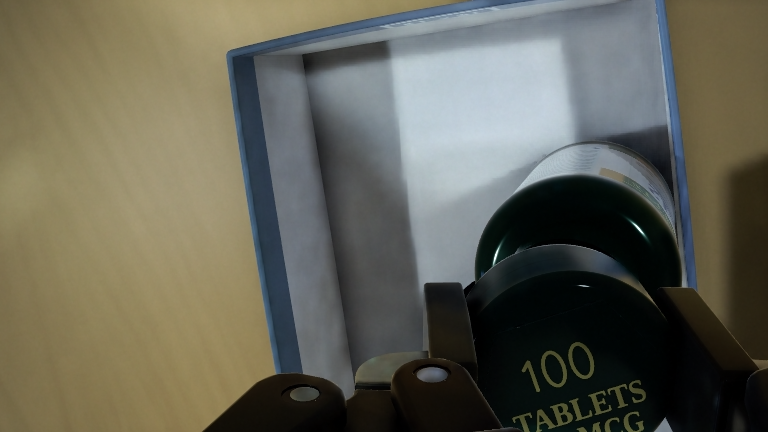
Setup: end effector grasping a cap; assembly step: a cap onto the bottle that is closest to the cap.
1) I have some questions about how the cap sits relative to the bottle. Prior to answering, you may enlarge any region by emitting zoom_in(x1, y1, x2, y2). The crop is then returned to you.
zoom_in(370, 122, 680, 432)
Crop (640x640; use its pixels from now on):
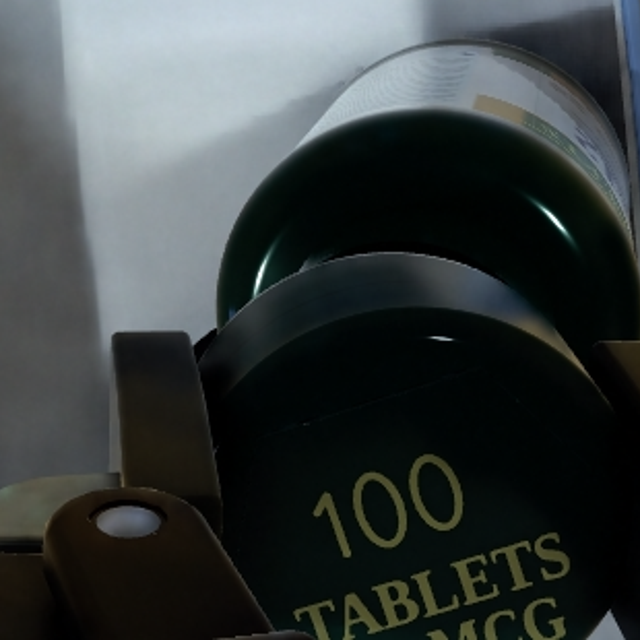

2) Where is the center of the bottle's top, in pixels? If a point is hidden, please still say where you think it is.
(402, 381)

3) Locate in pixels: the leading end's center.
(381, 443)

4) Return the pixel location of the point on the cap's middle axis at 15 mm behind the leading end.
(406, 516)

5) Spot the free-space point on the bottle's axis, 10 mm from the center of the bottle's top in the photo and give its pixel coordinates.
(393, 410)

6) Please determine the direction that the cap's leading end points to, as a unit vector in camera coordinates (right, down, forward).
[0.04, -0.29, 0.96]

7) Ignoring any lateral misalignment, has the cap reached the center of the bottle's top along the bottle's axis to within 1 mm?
no

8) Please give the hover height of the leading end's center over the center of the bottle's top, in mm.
20.0 mm

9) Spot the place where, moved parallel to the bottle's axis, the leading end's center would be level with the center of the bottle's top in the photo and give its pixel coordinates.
(400, 382)

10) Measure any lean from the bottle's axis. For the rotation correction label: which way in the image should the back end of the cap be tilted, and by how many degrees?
Left, 15°

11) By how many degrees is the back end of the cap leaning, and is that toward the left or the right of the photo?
15°, toward the right.

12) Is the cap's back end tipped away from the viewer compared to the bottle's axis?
yes

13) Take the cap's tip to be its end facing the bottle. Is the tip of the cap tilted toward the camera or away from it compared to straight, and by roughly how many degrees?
Toward the camera, 2°

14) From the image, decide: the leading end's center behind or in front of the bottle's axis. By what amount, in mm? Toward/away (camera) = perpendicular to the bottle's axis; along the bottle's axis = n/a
behind, 0.2 mm
